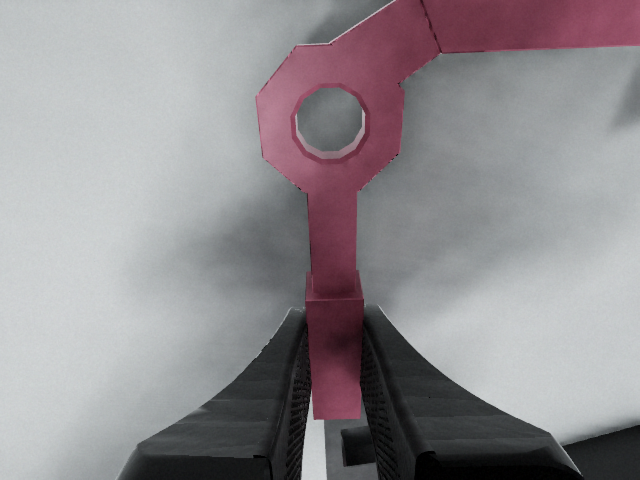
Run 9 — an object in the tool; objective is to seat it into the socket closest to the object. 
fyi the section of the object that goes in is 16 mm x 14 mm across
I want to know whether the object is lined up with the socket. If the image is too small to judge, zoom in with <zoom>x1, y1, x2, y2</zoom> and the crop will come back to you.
<zoom>190, 200, 470, 480</zoom>
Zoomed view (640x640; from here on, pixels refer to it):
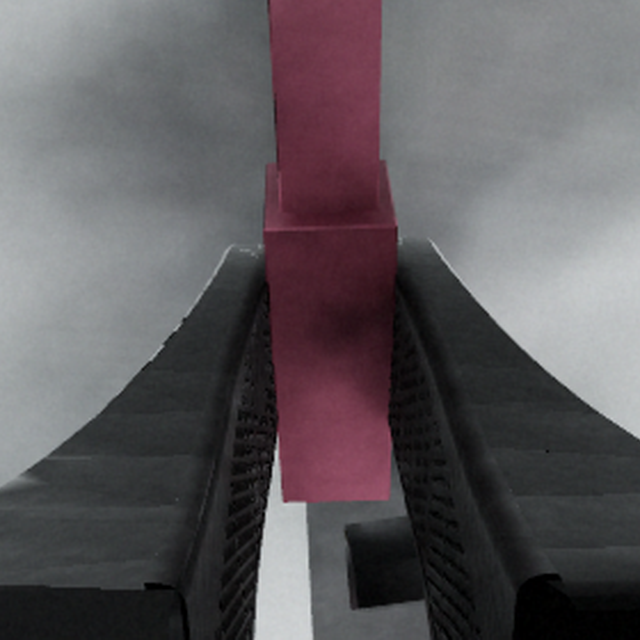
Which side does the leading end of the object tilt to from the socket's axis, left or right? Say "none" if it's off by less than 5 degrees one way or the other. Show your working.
Leading end at [334, 461]
50 mm back along its center line: [328, 204]
If it were straight, that would be at [270, 212]
The difference has a component of 58.3 px right
At about 7.93 px/mm, that's 58.3 / 7.93 = 7.4 mm
Its rear end leans asin(7.4 / 50) = 9° that way, so its leading end points left
Answer: Left
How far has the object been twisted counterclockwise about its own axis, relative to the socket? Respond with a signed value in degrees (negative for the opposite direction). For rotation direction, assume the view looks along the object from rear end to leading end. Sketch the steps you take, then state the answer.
Across its leading end, its midline runs from [282, 462] to [385, 459]
Matched to the socket, that would run from [282, 463] to [385, 458]
So it's rolled about 2° clockwise
Answer: -2
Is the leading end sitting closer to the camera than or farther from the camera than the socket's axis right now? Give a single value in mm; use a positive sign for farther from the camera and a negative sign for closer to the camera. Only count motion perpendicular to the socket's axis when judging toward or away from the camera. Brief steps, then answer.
Leading end at [334, 461], socket at [394, 558]
Gap along the axis ≈ 27.5 mm
Pushed straight in, it lands at [359, 560]
Its miss has a component of 6.9 px farther from the camera
Scale that way ≈ 5.77 px/mm
Offset = 6.9 / 5.77 = 1.2 mm
Answer: 1.2
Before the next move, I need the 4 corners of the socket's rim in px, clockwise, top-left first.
[342, 525], [435, 511], [451, 596], [350, 610]
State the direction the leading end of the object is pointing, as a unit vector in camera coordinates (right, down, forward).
[0.04, 0.87, 0.50]
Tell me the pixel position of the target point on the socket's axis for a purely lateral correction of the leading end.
[372, 458]
